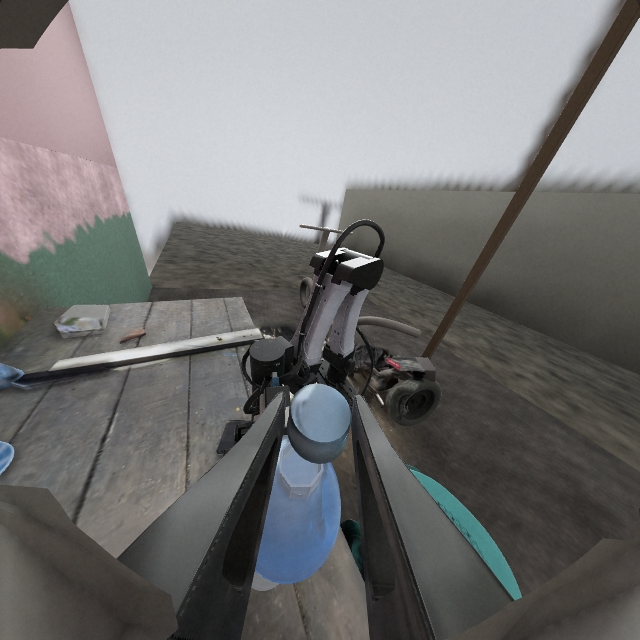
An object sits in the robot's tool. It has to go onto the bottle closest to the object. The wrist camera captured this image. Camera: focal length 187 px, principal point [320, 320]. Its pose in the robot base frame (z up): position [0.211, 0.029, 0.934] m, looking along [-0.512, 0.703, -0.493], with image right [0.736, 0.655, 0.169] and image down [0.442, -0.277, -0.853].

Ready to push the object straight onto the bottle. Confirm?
No. Tilt the object's rear end 7 degrees away from the camera, pivoting on its bottom. Shift the object 0.38 cm left and 0.44 cm toward the camera. Then slide it straight on.
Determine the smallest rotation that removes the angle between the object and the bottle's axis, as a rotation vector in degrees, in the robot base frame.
[-6, -4, 0]
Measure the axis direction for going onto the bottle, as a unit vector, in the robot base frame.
[0.00, 0.00, -1.00]
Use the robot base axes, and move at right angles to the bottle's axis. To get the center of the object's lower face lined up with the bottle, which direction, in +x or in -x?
-x
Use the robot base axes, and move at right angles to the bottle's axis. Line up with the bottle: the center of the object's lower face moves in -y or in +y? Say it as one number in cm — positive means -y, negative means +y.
0.56
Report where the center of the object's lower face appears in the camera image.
[317, 427]
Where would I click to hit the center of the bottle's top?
[302, 459]
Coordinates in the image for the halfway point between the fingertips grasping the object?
[319, 400]
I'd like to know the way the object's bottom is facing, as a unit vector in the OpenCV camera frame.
[-0.15, 0.79, 0.60]
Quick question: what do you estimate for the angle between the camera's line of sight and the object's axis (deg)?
24 degrees
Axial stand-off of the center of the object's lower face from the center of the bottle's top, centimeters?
2.97 cm
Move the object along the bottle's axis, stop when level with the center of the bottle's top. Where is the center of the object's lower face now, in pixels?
[310, 454]
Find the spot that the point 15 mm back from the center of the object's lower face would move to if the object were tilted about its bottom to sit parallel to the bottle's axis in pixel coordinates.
[322, 410]
